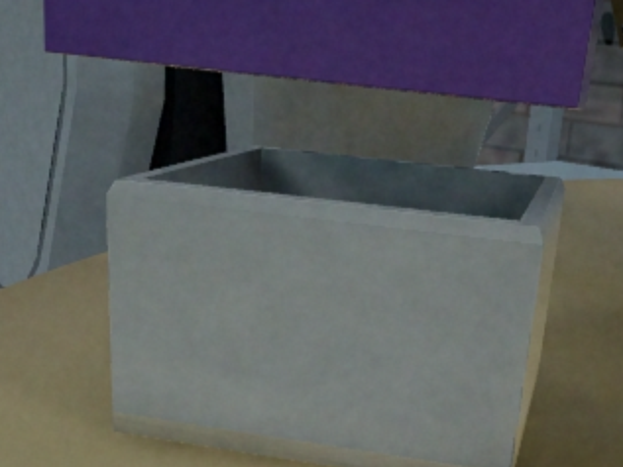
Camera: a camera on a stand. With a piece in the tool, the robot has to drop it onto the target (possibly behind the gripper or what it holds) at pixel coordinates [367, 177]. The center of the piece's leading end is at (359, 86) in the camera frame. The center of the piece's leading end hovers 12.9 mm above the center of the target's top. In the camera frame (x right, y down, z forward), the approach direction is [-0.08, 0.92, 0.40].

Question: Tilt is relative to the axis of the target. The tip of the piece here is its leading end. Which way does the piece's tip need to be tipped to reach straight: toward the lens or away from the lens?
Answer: Away from the lens, by 3°.
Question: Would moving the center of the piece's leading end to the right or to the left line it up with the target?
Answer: right
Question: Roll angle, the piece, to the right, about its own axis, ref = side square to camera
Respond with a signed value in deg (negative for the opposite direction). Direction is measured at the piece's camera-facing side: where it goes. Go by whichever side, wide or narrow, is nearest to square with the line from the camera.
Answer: -13
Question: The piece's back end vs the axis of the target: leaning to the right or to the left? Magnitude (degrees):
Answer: 1 degree right
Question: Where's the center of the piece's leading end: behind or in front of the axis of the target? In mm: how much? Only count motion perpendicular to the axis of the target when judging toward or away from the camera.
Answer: Unclear from this view: somewhere between 1 mm in front and 9 mm behind. I'd look again from closer, or from another side.
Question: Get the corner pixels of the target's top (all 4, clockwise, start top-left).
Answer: (107, 178), (250, 144), (565, 177), (544, 227)
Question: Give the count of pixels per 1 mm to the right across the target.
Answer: 6.5
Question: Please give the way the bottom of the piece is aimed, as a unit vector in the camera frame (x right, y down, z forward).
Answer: [-0.10, 0.93, 0.35]
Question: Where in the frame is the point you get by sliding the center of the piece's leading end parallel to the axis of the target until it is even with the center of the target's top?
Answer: (353, 175)
